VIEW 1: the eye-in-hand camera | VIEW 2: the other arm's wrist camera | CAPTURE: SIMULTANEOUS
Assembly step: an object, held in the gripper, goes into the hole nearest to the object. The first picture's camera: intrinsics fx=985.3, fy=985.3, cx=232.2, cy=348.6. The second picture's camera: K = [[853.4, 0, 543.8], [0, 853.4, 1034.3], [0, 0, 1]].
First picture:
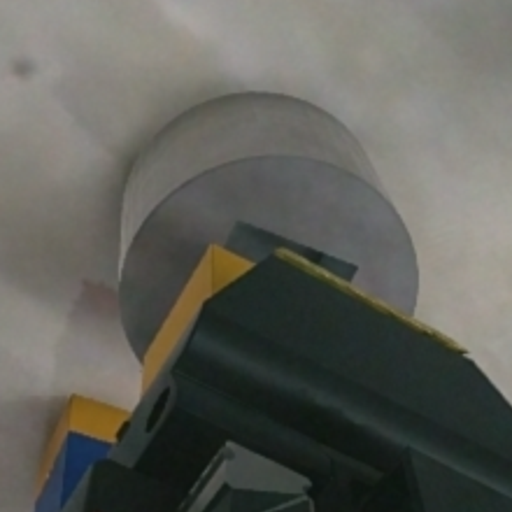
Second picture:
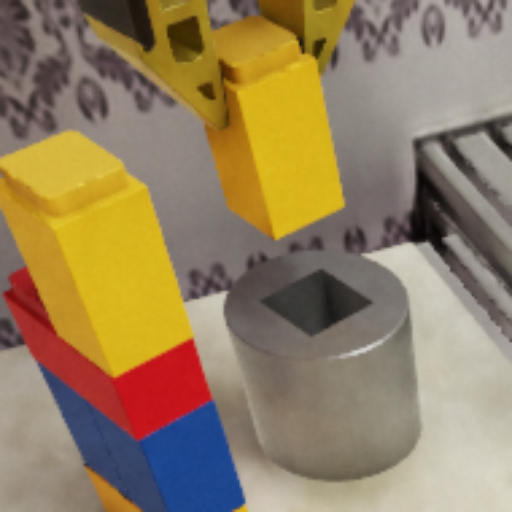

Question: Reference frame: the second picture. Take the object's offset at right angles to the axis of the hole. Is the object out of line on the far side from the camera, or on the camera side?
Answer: On the far side from the camera, 10.1 mm.
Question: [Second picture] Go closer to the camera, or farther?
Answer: Closer.
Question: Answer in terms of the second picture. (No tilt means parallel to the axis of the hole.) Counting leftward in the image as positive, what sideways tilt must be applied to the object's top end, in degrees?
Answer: -3.1°
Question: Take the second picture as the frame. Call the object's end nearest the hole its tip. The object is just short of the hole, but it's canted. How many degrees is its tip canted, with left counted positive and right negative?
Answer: -3.1°
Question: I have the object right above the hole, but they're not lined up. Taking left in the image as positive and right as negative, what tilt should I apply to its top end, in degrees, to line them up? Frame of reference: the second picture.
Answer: -3.1°
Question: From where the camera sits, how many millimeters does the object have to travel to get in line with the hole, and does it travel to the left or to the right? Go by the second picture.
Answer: 4.4 mm, to the right
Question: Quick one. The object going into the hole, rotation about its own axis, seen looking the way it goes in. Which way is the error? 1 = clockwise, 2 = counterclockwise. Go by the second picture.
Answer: 1
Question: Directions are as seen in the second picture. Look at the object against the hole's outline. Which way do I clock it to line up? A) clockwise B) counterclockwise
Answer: B
